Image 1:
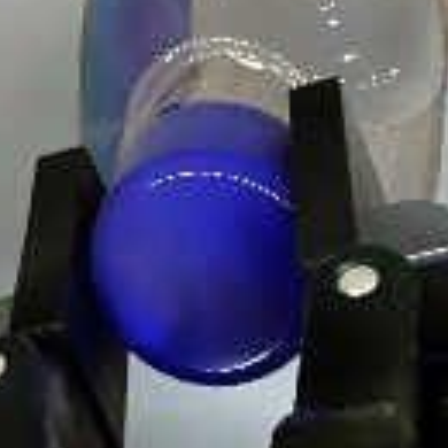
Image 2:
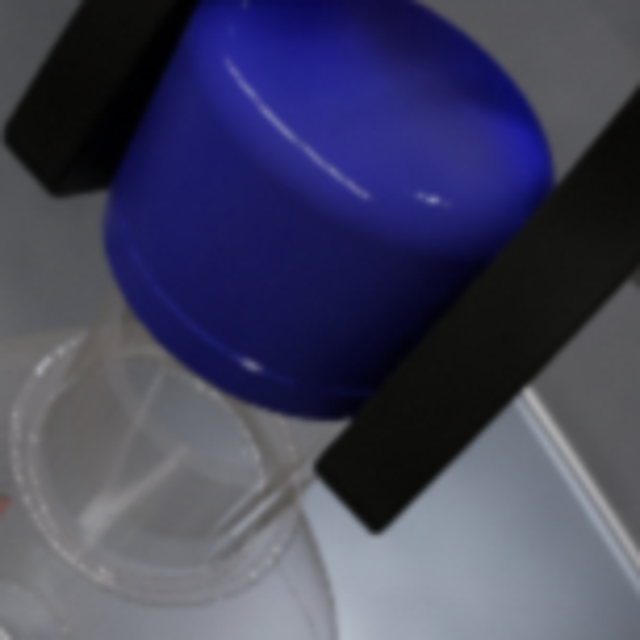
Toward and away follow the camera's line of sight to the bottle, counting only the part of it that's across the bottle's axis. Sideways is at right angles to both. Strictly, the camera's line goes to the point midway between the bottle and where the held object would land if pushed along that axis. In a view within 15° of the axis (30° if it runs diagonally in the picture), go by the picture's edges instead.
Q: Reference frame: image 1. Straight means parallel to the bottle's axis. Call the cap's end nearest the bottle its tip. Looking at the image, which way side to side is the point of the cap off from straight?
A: Left

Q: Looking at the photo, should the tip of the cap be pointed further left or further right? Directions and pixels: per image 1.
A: It should be pointed further right.

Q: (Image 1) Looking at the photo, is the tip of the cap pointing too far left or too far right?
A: It's pointing too far left.

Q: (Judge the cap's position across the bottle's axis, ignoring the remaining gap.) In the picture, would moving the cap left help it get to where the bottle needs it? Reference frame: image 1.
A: Yes

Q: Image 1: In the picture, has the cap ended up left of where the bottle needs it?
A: No
